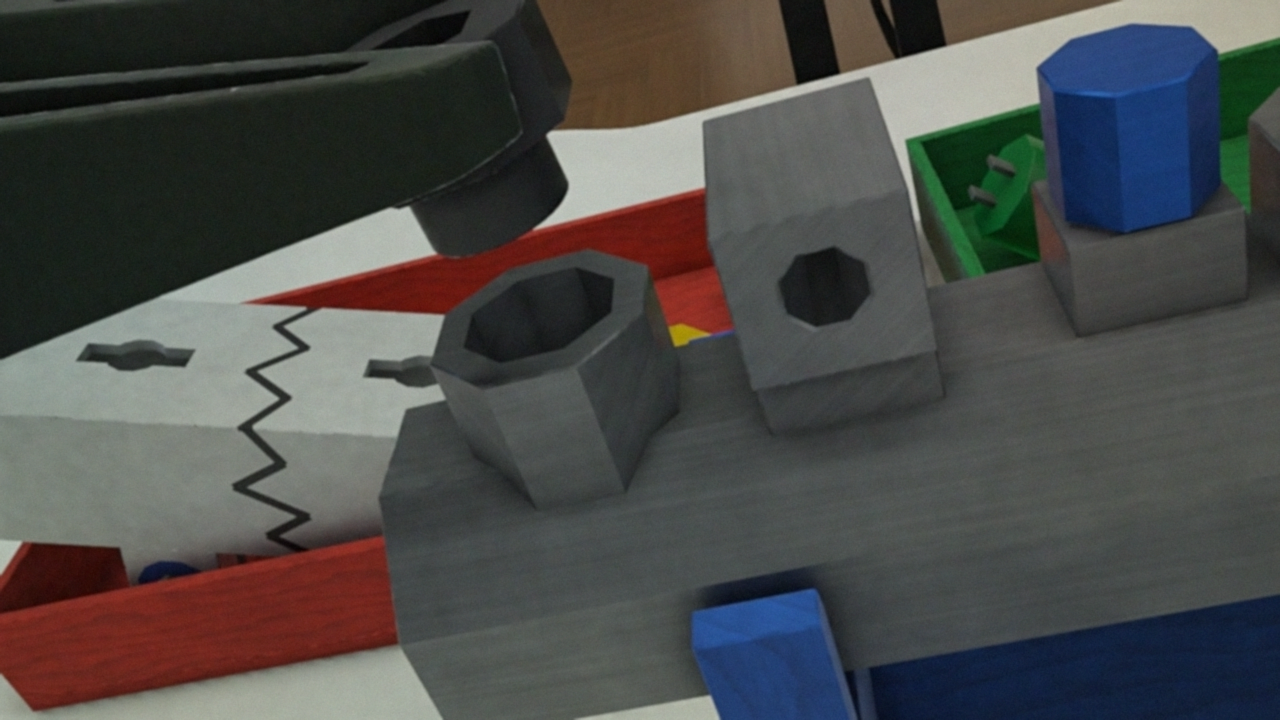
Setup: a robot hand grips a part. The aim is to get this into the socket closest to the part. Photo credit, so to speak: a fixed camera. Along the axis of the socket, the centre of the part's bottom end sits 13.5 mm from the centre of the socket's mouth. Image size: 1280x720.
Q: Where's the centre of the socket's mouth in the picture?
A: (539, 313)
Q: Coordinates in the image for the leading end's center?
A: (500, 215)
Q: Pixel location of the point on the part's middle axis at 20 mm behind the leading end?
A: (416, 51)
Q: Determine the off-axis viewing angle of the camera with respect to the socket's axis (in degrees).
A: 61°
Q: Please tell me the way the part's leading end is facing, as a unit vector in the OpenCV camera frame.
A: [0.37, 0.78, 0.51]
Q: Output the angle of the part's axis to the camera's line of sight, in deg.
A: 68°
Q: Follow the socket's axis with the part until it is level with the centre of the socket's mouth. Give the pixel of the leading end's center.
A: (540, 314)
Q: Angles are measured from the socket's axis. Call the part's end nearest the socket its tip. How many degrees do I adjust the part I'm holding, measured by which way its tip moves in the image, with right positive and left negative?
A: -5°
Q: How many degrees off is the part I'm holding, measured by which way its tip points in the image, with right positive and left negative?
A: 5°
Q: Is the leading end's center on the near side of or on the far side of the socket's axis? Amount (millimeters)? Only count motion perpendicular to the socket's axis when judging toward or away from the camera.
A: near side, 0.5 mm
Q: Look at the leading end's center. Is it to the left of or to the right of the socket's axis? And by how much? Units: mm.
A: 0.0 mm
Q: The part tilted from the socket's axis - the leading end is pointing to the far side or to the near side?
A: near side
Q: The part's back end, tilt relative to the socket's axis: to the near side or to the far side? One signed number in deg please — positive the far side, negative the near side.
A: +2
